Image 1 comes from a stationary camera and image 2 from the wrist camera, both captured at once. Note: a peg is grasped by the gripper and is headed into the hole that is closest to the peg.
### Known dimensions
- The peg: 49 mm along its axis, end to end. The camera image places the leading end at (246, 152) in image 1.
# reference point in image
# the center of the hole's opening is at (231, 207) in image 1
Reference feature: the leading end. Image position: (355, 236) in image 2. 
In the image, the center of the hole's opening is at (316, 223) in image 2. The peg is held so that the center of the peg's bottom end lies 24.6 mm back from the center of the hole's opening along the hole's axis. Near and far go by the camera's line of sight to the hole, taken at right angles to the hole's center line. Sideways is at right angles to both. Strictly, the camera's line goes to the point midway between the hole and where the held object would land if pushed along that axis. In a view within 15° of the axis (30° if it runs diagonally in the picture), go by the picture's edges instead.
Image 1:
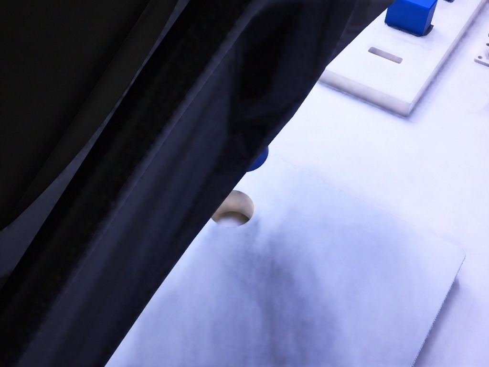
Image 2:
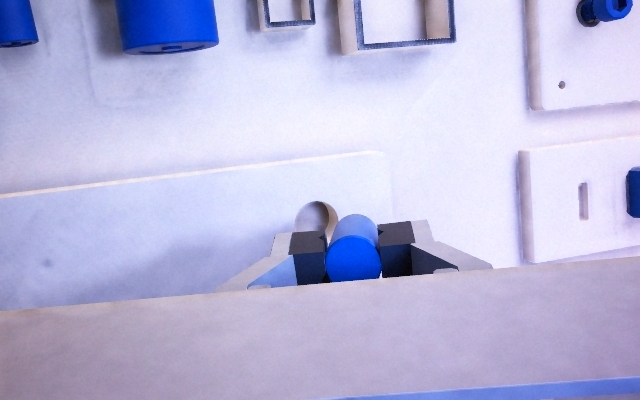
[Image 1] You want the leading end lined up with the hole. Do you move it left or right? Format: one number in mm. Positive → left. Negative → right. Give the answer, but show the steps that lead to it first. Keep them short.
Leading end at (246, 152), hole at (231, 207)
Gap along the axis ≈ 24.6 mm
Pushed straight in, it lands at (245, 196)
Its miss has a component of 14.5 px right
Scale that way ≈ 2.65 px/mm
Offset = 14.5 / 2.65 = 5.5 mm
So: 5.5

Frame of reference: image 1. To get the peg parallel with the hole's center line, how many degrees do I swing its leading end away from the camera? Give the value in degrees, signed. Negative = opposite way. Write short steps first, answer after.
Leading end at (246, 152)
10 mm back along its center line: (240, 138)
If it were straight, that would be at (247, 132)
The difference has a component of 5.0 px closer to the camera
At about 2.16 px/mm, that's 5.0 / 2.16 = 2.3 mm
Its back end leans asin(2.3 / 10) = 13° that way, so its leading end points farther from the camera
So: -13

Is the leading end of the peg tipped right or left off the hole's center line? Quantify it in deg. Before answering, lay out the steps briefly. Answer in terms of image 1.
Leading end at (246, 152)
10 mm back along its center line: (240, 138)
If it were straight, that would be at (247, 132)
The difference has a component of 6.6 px left
At about 2.99 px/mm, that's 6.6 / 2.99 = 2.2 mm
Its back end leans asin(2.2 / 10) = 13° that way, so its leading end points right
So: 13° right

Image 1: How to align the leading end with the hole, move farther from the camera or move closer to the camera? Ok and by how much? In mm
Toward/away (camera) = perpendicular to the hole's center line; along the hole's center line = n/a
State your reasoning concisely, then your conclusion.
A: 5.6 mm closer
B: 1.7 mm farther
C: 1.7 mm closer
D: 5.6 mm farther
Image 1: leading end at (246, 152), hole at (231, 207)
Image 2: leading end at (355, 236), hole at (316, 223)
Let g be the gap along the axis, d the offset away from image 1's camera, and s the offset to the right in image 1
s ≈ 5.5 mm
In image 1 it looks 19.2 mm out along the axis: 0.6 g + 0.8 d - 0.02 s = 19.2
In image 2 it looks -3.8 mm across the axis (down is positive): -0.96 d + 0.29 s = -3.8
Solving: g = 24.7 mm, d = 5.6 mm
So: A
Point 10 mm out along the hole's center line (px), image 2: (323, 228)
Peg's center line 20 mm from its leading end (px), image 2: (354, 245)
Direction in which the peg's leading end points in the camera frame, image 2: [0.07, -0.10, 0.99]
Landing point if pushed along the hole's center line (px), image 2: (336, 224)
